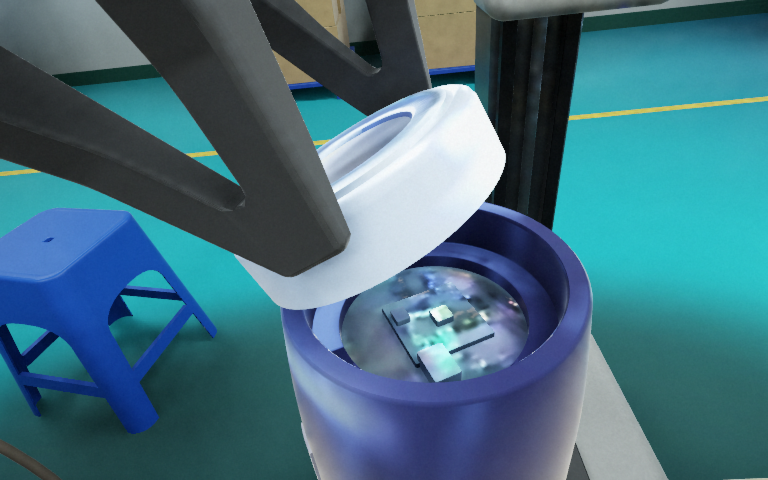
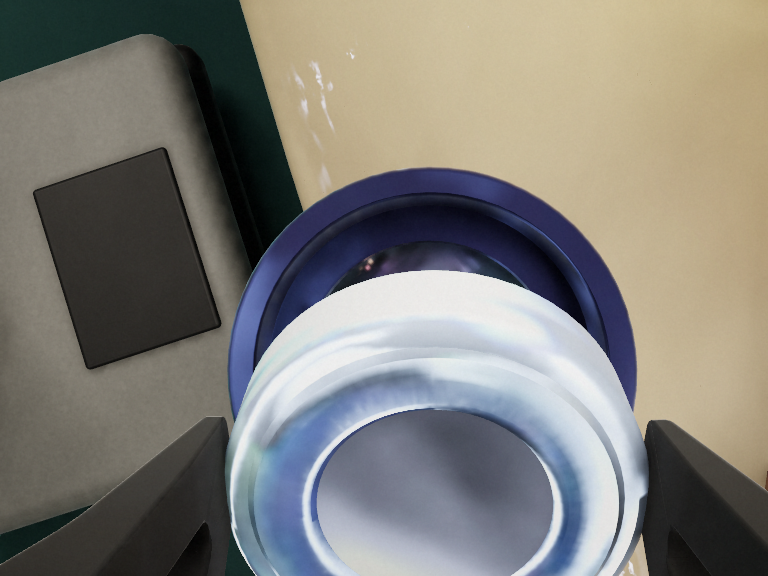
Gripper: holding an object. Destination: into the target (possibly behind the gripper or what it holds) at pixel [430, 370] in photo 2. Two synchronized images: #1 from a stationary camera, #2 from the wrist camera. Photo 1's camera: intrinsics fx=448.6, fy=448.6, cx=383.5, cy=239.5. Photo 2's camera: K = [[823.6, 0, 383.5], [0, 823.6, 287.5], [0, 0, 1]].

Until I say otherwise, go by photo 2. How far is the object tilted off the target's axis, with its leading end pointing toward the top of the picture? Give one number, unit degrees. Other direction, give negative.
27

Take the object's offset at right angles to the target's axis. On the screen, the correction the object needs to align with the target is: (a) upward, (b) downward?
(a) upward

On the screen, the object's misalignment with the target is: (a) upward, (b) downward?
(b) downward
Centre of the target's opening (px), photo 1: (429, 272)
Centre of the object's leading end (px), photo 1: (379, 213)
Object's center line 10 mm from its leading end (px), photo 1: (355, 176)
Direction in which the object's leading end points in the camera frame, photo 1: [0.52, 0.76, 0.38]
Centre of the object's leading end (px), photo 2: (432, 447)
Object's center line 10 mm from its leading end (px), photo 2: (433, 488)
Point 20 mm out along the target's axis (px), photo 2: (431, 378)
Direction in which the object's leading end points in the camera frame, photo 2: [0.04, -0.42, 0.90]
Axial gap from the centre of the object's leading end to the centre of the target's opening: 16.1 mm
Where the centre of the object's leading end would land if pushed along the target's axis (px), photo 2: (431, 432)
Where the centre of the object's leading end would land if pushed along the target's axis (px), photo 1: (386, 268)

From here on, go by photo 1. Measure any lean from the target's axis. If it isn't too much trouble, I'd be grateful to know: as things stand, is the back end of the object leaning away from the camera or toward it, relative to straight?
Away

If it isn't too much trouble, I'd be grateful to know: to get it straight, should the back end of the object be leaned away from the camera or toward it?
Toward

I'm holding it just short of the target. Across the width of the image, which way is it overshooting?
To the left.

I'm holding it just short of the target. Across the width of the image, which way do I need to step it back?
To the right.

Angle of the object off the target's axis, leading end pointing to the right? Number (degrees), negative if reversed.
26
